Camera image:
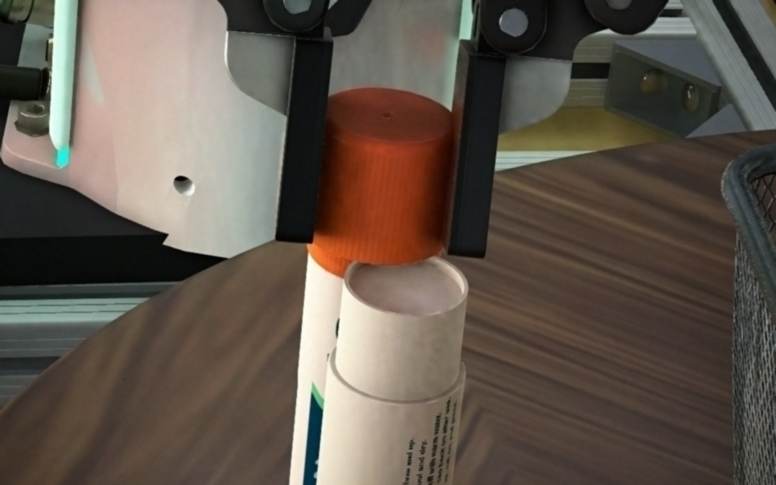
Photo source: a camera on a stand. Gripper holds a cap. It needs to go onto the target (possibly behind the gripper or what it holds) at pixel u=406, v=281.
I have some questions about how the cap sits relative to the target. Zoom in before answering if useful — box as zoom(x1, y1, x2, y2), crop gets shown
zoom(190, 90, 490, 390)
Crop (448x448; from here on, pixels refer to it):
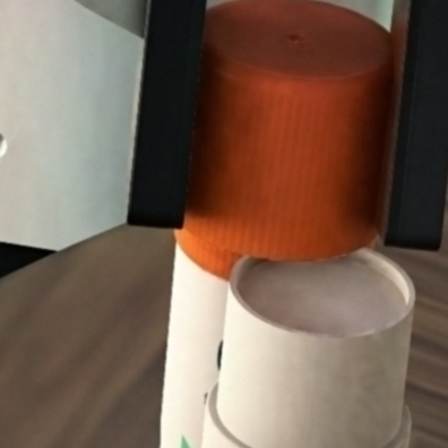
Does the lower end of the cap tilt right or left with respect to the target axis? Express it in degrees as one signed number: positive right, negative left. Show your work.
Lower end at (273, 211)
20 mm back along its center line: (292, 69)
If it were straight, that would be at (287, 73)
The difference has a component of 4.3 px right
At about 8.01 px/mm, that's 4.3 / 8.01 = 0.5 mm
Its rear end leans asin(0.5 / 20) = 1° that way, so its lower end points left
Final answer: -1
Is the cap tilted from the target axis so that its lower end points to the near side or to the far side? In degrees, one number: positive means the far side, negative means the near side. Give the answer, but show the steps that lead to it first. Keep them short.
If it were straight, the cap would be seen about 59° from end-on
It's seen about 64° from end-on
Its rear end leans 64 - 59 = 5° to the far side, so its lower end points to the near side
Final answer: -5
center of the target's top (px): (322, 286)
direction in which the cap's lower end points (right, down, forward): [-0.12, 0.89, 0.45]
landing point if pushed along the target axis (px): (266, 279)
